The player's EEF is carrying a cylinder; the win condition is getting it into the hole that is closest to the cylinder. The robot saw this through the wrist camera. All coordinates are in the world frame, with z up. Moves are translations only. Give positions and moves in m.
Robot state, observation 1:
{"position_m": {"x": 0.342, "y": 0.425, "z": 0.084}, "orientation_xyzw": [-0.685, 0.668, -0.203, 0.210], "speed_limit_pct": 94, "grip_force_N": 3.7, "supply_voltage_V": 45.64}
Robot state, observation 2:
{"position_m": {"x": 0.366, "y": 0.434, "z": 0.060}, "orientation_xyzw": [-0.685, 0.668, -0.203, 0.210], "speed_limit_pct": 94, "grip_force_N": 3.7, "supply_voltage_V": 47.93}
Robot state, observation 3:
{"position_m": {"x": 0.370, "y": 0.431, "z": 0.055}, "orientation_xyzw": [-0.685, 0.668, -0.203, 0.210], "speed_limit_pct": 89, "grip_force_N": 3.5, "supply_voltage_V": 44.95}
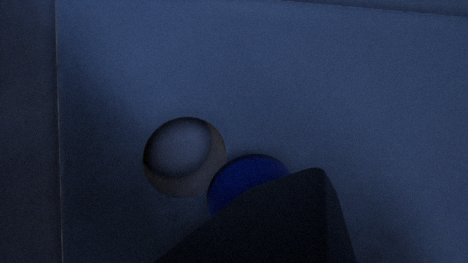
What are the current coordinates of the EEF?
{"x": 0.370, "y": 0.431, "z": 0.055}
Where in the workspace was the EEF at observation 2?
{"x": 0.366, "y": 0.434, "z": 0.060}
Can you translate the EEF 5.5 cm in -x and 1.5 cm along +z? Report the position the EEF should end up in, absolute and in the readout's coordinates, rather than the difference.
{"x": 0.315, "y": 0.431, "z": 0.070}
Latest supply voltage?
44.95 V
